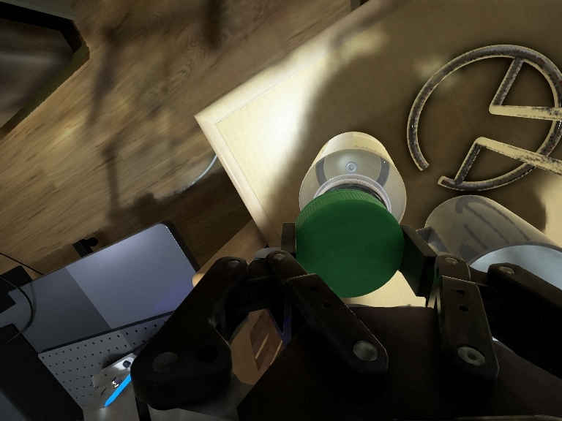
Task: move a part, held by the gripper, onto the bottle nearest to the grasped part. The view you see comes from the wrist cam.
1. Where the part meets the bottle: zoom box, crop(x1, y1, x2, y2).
crop(280, 150, 420, 290)
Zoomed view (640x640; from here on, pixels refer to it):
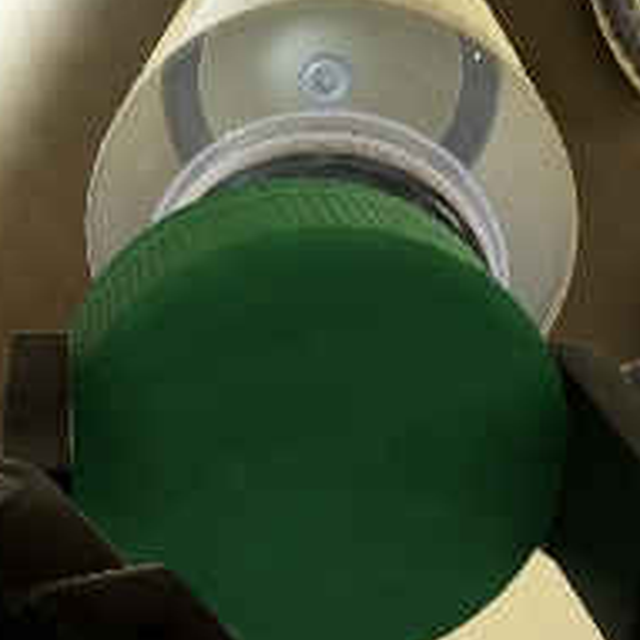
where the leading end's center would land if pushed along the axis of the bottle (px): [290, 321]
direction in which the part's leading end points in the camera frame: [0.02, -0.35, 0.94]
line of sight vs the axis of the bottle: 22°
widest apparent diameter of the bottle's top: 348 px
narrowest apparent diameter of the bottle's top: 309 px
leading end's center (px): [284, 398]
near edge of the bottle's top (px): [329, 148]
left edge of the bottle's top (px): [148, 301]

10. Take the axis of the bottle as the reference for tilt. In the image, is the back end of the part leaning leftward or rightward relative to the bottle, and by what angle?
Rightward, 12°

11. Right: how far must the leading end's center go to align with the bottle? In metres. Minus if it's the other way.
+0.0039
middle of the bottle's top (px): [318, 312]
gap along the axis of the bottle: 0.0256 m

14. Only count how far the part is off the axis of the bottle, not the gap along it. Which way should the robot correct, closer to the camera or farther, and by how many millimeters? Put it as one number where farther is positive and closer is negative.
-1.6 mm

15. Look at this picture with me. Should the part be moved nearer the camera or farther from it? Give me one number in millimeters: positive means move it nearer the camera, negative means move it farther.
+1.6 mm
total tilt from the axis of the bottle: 12°
